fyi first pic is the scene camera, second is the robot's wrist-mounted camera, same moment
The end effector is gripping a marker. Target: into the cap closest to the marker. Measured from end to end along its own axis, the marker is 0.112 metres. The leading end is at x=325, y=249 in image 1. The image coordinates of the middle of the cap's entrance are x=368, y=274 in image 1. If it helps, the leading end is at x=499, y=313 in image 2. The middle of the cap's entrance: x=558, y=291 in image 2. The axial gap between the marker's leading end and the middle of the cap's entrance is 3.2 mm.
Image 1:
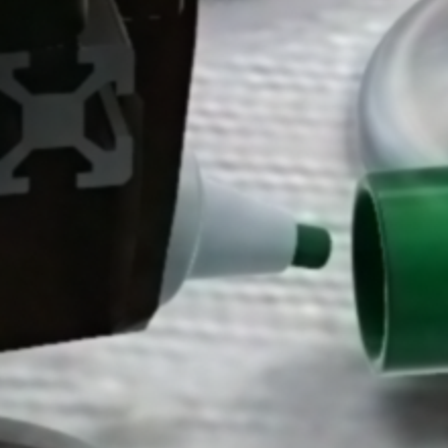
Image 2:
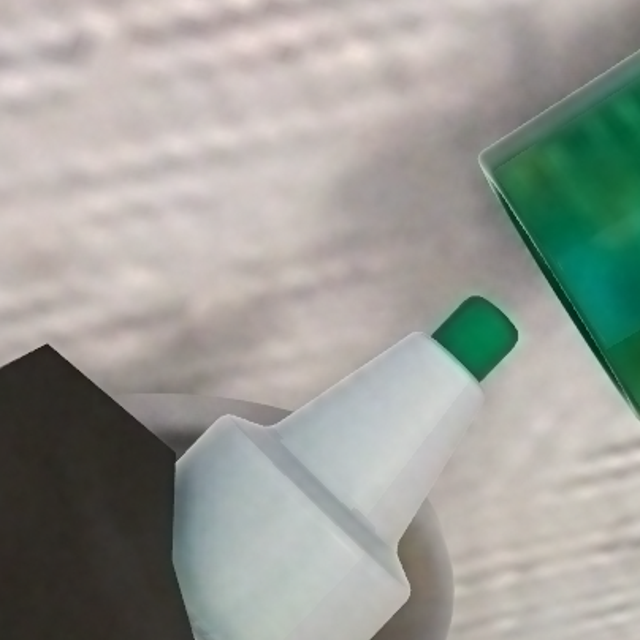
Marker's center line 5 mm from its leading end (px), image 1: x=270, y=240
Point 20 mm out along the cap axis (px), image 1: x=127, y=290
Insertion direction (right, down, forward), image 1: [0.98, -0.07, 0.21]
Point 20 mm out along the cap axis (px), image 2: x=247, y=480
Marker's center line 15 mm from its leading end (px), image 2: x=301, y=519
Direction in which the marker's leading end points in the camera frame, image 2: [0.69, -0.72, 0.02]
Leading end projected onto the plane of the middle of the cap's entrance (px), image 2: x=553, y=280
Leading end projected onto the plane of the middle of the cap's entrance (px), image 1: x=364, y=247

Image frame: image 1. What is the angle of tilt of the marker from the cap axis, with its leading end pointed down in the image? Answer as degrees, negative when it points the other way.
12

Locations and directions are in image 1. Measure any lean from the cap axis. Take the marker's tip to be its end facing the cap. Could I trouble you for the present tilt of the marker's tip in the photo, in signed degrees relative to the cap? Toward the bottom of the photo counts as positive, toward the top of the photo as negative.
+12°

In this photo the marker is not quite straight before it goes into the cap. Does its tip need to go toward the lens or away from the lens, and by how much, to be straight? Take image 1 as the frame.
Toward the lens, 13°

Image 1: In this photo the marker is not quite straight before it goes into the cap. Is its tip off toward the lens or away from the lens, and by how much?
Away from the lens, 13°

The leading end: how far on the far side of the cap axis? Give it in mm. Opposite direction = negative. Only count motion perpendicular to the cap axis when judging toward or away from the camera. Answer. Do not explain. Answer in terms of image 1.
1.1

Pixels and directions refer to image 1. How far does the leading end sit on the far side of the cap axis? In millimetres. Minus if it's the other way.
1.1
